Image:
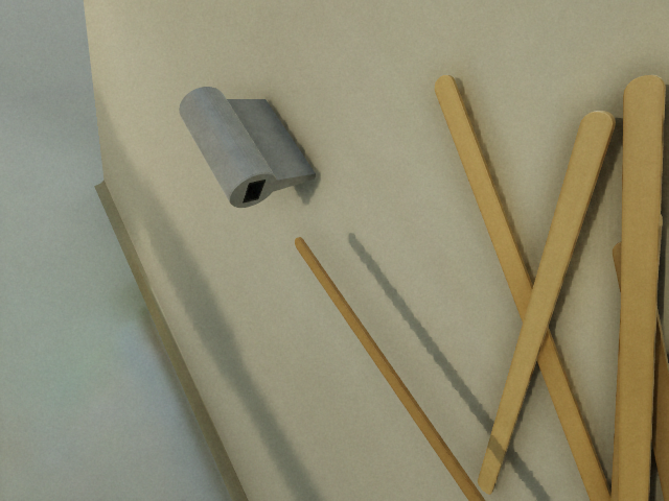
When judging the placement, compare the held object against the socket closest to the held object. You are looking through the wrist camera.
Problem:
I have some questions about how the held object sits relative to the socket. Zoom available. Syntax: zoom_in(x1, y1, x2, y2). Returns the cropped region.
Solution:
zoom_in(210, 150, 400, 340)
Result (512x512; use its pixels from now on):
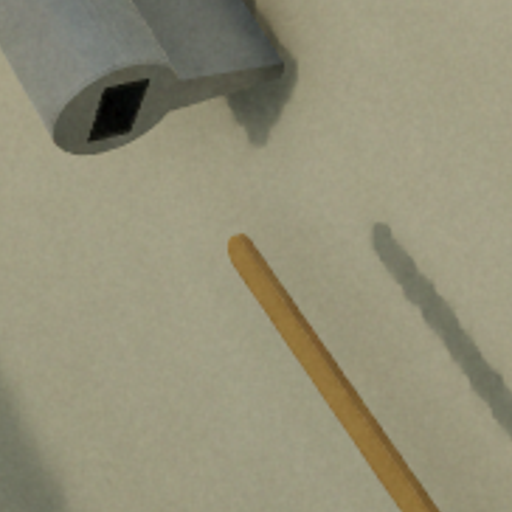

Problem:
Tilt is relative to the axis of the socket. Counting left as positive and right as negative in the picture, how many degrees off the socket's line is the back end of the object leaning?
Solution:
-3°

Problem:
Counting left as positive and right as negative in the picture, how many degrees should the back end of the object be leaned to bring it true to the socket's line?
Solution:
3°

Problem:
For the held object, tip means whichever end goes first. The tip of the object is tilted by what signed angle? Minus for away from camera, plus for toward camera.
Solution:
-3°

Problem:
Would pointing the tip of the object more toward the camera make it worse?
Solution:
No

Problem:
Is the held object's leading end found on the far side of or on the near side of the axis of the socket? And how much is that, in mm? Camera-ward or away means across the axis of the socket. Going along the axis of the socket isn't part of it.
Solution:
1 mm to the near side

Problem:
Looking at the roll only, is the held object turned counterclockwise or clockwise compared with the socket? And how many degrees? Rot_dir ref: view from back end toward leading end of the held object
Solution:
Hard to tell from this view: somewhere between 11° clockwise and 20° counterclockwise. I'd look again from closer, or from another side.

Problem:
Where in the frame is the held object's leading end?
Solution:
(232, 239)

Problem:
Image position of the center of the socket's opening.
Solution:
(118, 111)

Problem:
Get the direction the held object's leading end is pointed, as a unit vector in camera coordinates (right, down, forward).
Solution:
[-0.55, -0.77, 0.32]

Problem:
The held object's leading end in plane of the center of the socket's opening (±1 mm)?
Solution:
No

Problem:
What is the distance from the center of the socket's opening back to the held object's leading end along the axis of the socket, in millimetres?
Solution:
22

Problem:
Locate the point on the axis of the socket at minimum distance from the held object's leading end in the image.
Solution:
(205, 257)

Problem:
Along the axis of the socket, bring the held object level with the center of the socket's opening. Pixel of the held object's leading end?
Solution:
(143, 92)

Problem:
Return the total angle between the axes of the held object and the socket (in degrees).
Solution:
4
